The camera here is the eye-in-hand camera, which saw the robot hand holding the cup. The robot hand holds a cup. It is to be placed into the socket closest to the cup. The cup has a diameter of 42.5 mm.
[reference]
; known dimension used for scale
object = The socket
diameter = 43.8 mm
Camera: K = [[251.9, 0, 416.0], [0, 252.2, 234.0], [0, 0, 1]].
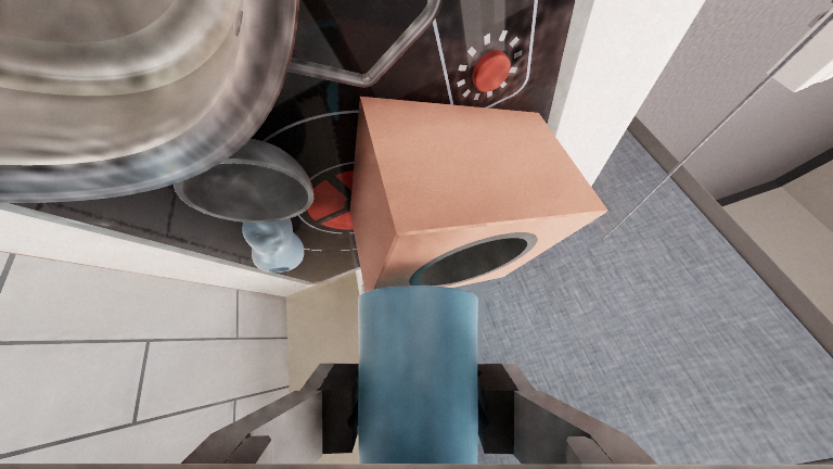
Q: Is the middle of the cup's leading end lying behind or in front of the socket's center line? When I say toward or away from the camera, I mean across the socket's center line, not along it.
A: in front
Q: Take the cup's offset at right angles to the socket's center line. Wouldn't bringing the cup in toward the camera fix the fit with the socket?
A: No
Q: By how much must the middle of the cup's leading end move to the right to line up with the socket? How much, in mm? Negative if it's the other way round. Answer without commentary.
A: 24
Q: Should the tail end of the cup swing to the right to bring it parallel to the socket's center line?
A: yes
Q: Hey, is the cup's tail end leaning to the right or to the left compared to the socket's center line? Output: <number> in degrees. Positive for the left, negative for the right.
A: 15.2
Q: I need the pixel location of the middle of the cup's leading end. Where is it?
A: (417, 299)
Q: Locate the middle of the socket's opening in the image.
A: (472, 265)
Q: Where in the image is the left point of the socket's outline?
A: (419, 282)
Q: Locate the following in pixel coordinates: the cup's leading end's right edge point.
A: (477, 297)
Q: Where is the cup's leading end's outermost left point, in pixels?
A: (362, 301)
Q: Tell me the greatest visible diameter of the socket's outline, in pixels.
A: 115 px
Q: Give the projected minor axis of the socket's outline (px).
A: 30 px
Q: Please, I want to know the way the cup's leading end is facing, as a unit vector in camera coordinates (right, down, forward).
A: [0.00, -0.90, 0.43]
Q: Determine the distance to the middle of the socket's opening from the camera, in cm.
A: 10.2 cm
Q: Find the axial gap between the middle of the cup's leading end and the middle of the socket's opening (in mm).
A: 8 mm
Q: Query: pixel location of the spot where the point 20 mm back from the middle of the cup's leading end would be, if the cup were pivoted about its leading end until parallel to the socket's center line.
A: (434, 358)
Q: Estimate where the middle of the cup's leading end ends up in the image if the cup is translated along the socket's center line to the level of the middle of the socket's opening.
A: (412, 279)
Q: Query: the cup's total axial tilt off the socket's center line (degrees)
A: 15.4 deg
